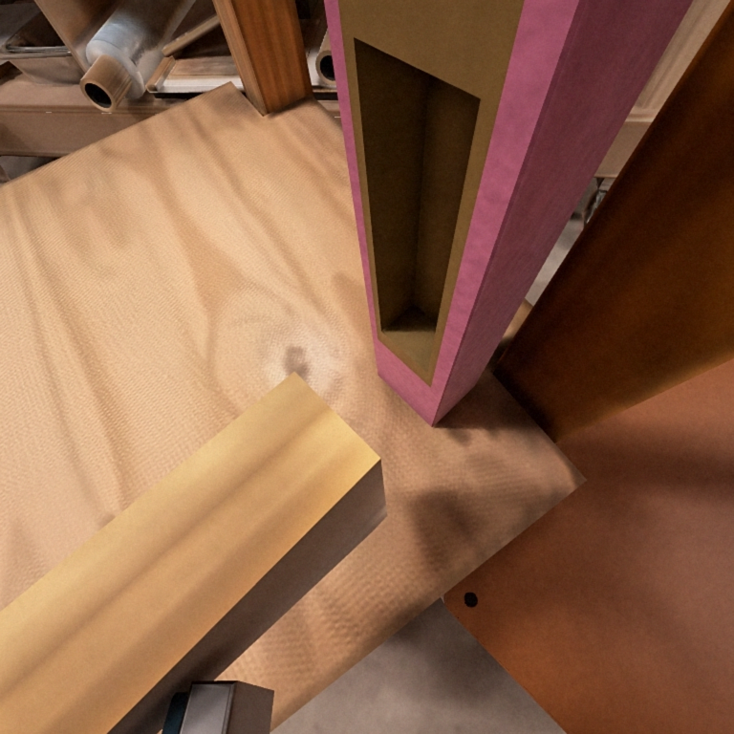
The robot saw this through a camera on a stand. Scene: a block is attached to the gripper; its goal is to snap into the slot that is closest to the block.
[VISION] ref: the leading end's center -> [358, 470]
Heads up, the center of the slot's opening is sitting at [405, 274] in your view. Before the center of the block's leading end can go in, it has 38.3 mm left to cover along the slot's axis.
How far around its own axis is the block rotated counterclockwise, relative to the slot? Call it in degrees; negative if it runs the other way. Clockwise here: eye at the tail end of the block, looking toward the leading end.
2.4

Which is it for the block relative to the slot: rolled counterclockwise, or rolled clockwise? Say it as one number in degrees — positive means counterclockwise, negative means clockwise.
2.4

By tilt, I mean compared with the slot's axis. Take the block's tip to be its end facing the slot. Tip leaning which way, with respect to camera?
Away from the camera.

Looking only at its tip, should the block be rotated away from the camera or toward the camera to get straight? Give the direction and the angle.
Toward the camera, 4.4°

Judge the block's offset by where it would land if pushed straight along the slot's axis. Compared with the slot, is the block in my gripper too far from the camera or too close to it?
It's too far from the camera.

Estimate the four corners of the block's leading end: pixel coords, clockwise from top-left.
[294, 371], [380, 458], [387, 515], [349, 475]

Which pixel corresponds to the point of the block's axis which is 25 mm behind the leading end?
[275, 552]

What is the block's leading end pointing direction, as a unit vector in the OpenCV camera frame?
[0.72, -0.63, 0.29]

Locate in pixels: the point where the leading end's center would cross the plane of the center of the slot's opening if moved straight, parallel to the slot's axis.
[465, 368]

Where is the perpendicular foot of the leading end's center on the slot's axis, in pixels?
[278, 378]

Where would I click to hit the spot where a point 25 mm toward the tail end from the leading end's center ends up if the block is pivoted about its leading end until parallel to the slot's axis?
[275, 549]
